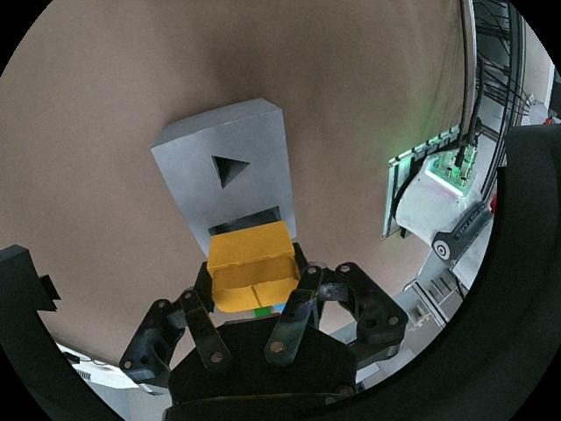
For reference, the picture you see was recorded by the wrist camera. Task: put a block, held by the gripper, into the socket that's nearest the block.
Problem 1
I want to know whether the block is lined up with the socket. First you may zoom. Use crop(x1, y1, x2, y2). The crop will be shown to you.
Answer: crop(160, 180, 340, 360)
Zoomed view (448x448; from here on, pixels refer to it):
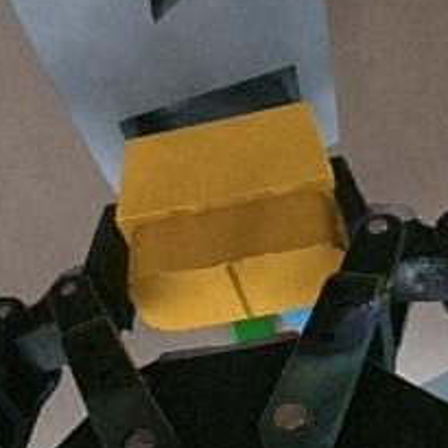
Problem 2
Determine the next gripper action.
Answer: Swing the block's tail end 9° right and 9° away from the camera, pivoting on its leading end. Then push it straight in.
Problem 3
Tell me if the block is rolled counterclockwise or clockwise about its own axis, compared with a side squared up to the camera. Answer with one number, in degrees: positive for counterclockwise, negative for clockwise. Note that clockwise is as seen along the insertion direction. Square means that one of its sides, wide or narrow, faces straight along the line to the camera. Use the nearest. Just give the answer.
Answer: 10
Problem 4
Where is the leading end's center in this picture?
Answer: x=226, y=156
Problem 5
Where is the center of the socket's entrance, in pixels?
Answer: x=217, y=126
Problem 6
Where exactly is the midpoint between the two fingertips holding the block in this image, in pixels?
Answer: x=234, y=200
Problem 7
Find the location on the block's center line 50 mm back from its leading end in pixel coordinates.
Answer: x=238, y=272
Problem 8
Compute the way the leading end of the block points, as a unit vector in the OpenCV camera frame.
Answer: [-0.16, -0.52, 0.84]
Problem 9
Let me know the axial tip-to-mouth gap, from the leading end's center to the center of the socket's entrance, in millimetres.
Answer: 15.8 mm
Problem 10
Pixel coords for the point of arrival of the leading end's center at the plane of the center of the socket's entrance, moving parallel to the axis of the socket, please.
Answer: x=216, y=125
